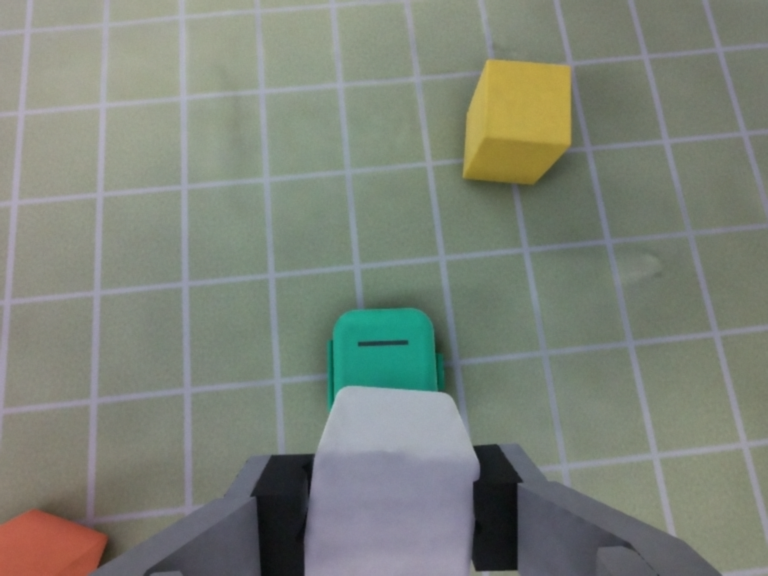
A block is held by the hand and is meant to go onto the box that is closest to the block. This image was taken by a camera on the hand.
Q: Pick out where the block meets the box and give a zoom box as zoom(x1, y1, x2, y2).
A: zoom(220, 226, 570, 576)
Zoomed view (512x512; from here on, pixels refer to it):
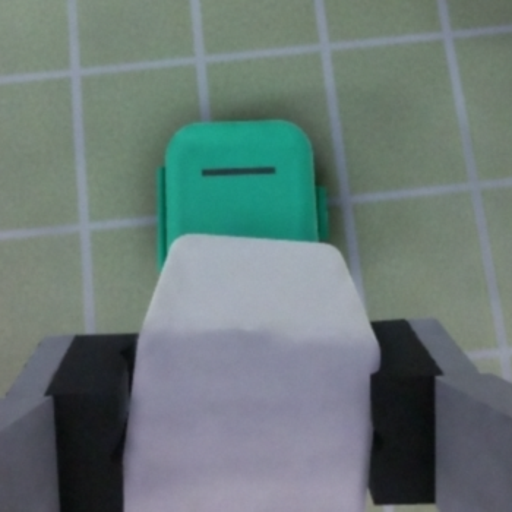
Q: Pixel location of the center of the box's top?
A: (240, 220)
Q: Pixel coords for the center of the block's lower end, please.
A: (249, 320)
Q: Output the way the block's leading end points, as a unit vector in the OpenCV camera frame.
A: [-0.04, -0.03, 1.00]
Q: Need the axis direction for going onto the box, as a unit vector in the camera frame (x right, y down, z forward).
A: [0.00, 0.17, 0.99]
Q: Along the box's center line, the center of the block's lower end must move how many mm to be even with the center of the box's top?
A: Unclear when looking along the axis: about 23 to 38 mm. A side view would help.
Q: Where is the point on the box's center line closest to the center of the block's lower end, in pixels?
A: (241, 234)
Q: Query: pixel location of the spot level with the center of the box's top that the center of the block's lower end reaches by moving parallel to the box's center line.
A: (246, 285)
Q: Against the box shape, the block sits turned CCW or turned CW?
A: CW
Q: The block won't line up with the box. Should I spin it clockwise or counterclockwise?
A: Spin it 7° counterclockwise.
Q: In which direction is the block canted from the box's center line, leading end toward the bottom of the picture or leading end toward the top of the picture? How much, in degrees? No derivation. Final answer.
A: up, 11°
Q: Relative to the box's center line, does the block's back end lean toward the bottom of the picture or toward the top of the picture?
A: down
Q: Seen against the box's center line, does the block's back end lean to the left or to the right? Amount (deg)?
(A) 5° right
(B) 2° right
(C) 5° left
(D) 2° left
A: B
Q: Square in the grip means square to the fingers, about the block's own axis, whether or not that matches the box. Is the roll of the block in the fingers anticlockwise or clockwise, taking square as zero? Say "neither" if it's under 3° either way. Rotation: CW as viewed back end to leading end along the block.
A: clockwise
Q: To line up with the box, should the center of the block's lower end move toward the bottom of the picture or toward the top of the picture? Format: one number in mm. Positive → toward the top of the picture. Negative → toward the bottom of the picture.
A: +16.0
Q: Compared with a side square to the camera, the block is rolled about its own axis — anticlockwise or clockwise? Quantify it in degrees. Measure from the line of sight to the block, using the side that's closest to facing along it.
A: clockwise, 12°
